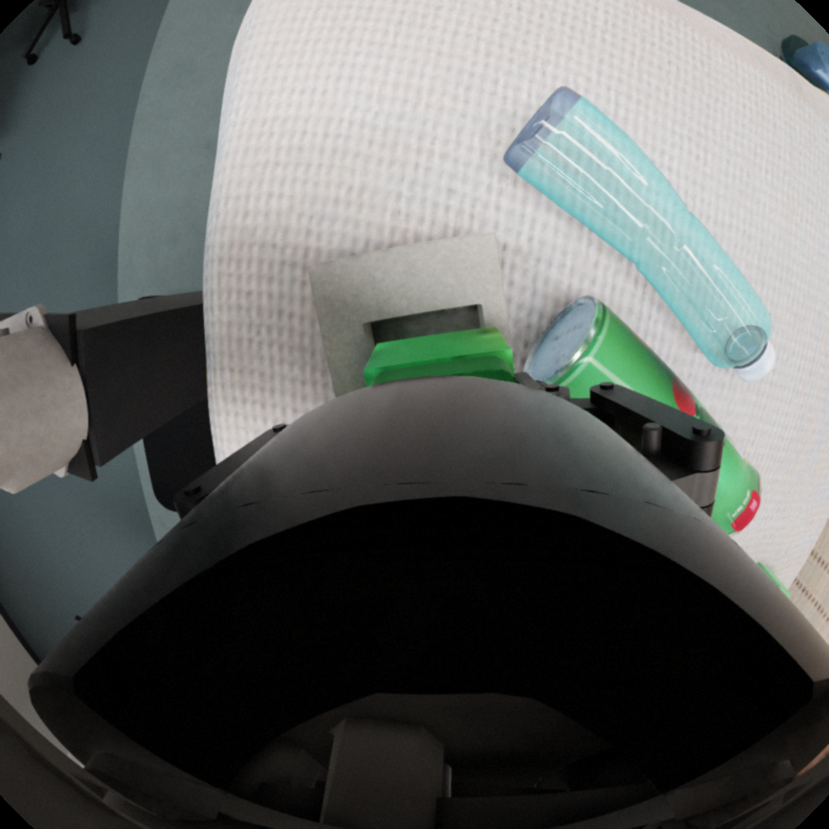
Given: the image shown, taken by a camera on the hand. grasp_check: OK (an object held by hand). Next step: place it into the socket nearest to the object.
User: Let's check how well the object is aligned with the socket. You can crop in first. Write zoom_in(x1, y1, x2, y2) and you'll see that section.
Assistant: zoom_in(310, 260, 560, 510)
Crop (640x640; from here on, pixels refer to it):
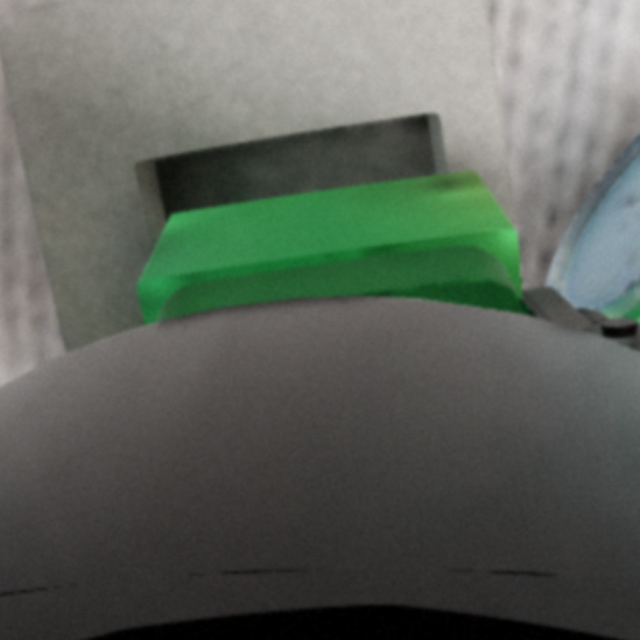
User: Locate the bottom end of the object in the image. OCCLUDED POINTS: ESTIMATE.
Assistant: (344, 334)
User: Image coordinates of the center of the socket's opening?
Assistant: (310, 284)
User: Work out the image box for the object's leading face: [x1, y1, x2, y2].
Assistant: [168, 169, 500, 479]
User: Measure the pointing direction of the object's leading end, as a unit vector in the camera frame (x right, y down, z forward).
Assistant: [0.04, -0.44, 0.90]
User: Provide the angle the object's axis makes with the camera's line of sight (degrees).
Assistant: 23°
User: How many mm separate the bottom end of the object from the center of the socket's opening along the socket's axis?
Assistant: Unclear when looking along the axis: about 0 to 16 mm. A look from the side would help.
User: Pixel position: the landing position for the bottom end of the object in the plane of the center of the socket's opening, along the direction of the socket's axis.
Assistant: (343, 328)
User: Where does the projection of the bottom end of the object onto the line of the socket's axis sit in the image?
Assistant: (310, 289)
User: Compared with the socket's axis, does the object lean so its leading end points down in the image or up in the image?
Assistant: up
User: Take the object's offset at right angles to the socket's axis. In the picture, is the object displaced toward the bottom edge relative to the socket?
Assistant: Yes
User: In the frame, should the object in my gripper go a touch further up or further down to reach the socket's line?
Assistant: up
